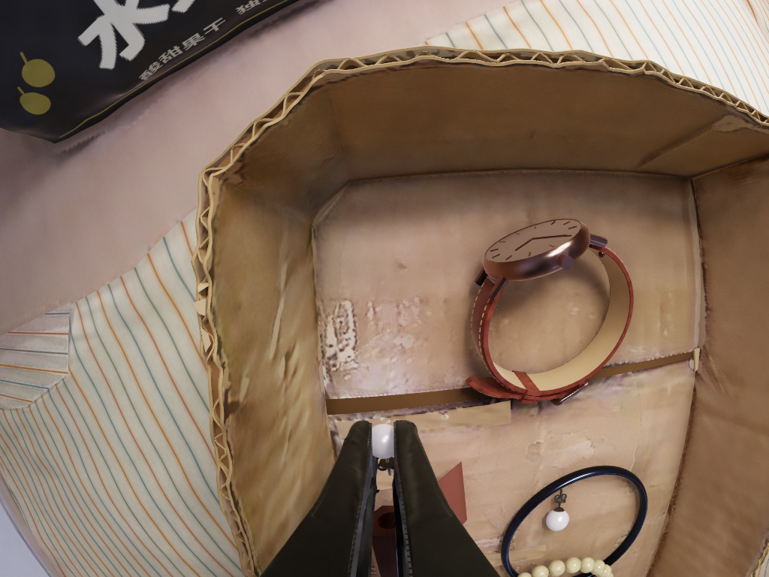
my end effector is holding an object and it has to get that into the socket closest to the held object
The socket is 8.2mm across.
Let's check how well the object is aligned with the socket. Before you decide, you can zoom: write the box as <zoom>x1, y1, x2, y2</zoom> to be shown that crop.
<zoom>300, 350, 510, 560</zoom>
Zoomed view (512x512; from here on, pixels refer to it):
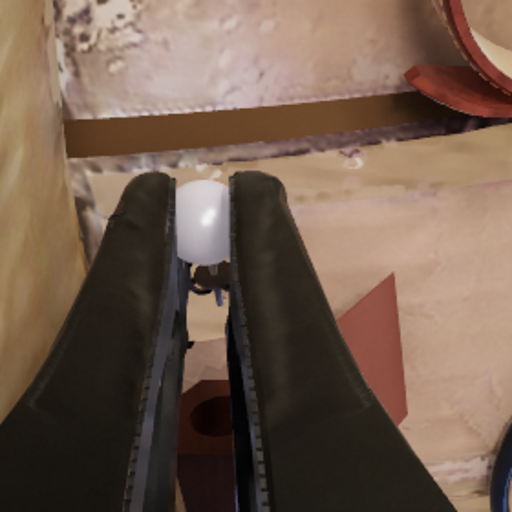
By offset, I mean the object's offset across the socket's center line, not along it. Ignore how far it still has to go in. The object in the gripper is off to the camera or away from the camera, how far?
Away from the camera, 2 mm.
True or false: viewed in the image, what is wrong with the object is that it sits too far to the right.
True
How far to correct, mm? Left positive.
2 mm
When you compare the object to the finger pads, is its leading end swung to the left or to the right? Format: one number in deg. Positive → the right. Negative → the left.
+7
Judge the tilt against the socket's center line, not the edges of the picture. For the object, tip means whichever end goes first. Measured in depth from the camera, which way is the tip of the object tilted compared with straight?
Away from the camera
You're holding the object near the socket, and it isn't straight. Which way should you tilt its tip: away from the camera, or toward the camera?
toward
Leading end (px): (220, 305)
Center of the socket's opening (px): (222, 415)
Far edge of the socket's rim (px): (218, 396)
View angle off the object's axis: 44°
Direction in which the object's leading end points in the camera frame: [0.14, 0.94, 0.32]
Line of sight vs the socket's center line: 52°
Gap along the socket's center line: 15 mm
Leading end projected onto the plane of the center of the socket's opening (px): (239, 404)
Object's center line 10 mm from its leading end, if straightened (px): (206, 232)
